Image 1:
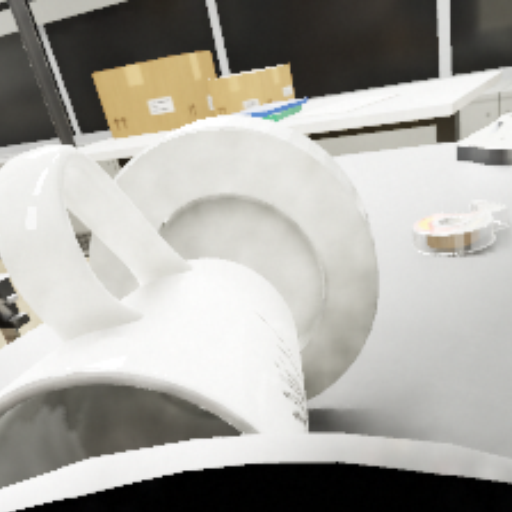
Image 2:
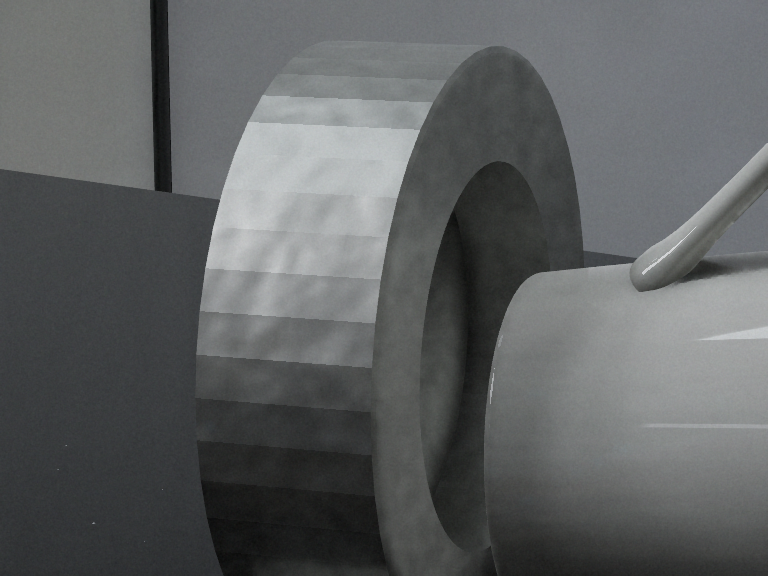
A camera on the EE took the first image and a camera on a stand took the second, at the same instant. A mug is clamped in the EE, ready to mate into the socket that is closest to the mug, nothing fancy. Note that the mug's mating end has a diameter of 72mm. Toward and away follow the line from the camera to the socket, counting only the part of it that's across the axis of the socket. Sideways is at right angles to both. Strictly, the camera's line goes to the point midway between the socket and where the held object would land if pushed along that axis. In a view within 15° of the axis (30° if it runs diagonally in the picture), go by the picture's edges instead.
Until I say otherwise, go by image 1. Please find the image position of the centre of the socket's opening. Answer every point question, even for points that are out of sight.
(235, 291)
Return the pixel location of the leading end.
(216, 342)
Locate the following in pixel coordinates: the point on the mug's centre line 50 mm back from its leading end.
(194, 394)
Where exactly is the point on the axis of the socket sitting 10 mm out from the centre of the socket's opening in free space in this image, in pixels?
(231, 300)
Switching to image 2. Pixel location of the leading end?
(538, 451)
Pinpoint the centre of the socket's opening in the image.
(489, 356)
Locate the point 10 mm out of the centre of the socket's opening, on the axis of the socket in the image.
(538, 360)
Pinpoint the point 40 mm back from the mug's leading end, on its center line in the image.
(741, 453)
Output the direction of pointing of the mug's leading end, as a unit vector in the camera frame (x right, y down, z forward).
[-0.94, 0.01, 0.34]
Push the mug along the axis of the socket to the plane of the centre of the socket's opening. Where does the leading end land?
(472, 445)
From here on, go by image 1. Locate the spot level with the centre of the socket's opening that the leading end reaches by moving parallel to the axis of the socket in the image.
(221, 329)
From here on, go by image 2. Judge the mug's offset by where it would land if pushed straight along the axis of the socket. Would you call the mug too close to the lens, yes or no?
Yes
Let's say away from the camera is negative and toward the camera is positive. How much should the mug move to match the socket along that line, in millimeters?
-6.1 mm
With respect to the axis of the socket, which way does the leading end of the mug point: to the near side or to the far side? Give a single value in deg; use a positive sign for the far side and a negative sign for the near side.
-1
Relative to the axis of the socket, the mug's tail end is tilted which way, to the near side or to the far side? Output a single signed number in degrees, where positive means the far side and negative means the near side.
1
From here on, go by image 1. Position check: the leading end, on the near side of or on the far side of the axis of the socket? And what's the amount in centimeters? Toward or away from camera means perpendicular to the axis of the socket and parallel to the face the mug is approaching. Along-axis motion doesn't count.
Far side, 1.85 cm
